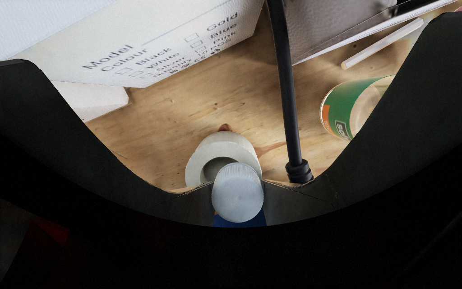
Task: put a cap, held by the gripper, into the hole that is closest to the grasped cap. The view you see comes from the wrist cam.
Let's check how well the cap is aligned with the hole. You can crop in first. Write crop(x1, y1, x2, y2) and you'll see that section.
crop(170, 100, 300, 230)
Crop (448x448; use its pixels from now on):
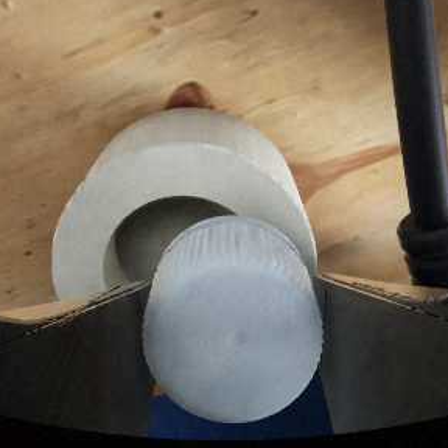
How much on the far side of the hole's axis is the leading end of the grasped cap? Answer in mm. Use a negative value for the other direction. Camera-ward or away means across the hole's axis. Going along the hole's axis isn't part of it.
2.3
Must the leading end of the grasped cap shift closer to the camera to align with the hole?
Yes
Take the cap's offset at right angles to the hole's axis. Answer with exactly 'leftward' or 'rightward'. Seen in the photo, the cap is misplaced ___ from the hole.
rightward
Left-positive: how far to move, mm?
10.0 mm
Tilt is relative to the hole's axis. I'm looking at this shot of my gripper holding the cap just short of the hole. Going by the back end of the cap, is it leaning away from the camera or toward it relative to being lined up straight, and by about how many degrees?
Toward the camera, 5.1°
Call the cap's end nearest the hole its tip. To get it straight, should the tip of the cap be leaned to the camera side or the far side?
Lean it 5.1° to the camera side.
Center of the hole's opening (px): (183, 271)
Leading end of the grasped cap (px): (231, 289)
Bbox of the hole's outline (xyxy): [103, 195, 264, 343]
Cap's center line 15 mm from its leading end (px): (232, 322)
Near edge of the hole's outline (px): (186, 195)
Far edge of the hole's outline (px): (181, 343)
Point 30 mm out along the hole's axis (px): (173, 356)
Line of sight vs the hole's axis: 26.7°
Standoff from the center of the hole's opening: 2.4 mm
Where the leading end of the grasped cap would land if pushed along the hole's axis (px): (231, 283)
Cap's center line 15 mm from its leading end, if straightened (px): (232, 329)
